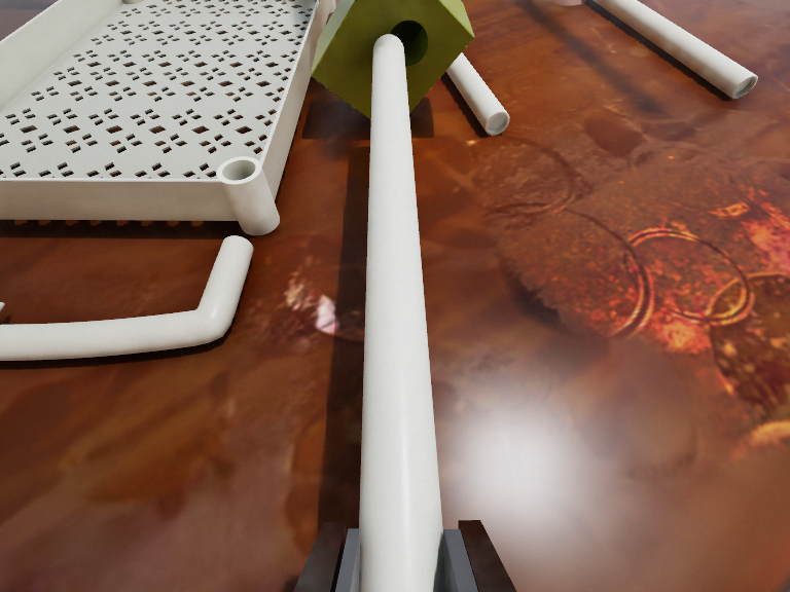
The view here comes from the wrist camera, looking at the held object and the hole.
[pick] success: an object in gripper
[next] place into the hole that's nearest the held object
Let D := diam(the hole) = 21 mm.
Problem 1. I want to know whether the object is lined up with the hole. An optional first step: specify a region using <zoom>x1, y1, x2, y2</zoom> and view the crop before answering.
<zoom>320, 0, 450, 130</zoom>
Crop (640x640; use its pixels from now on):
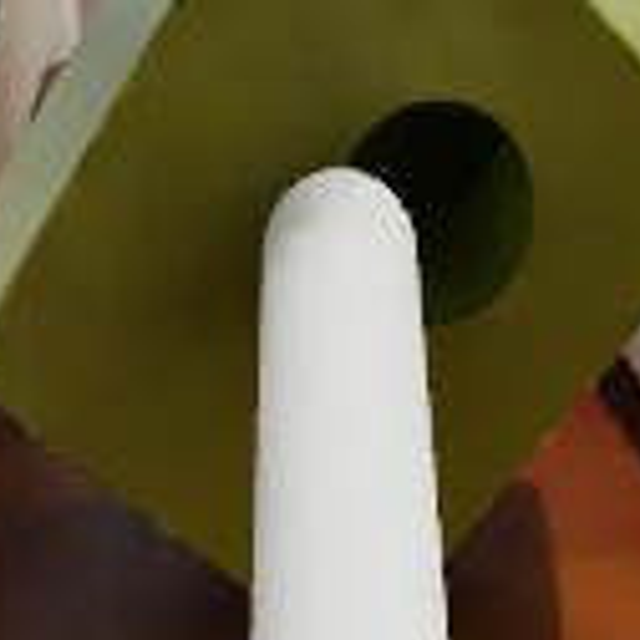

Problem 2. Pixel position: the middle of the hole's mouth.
[434, 217]

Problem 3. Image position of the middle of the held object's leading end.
[339, 256]

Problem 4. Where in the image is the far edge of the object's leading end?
[347, 338]

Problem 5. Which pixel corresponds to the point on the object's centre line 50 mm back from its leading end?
[346, 508]

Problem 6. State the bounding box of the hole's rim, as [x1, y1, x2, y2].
[334, 99, 535, 326]

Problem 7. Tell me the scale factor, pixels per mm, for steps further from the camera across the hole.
10.7

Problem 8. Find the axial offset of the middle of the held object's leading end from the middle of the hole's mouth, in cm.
0.8 cm

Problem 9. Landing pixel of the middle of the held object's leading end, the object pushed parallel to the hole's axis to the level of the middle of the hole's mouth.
[338, 221]

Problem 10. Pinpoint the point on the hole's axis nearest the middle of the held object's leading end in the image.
[438, 252]

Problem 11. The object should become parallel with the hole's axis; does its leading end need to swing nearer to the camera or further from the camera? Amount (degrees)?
nearer, 0.7 deg

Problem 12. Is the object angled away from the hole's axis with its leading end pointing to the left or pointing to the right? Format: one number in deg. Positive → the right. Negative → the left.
0.3
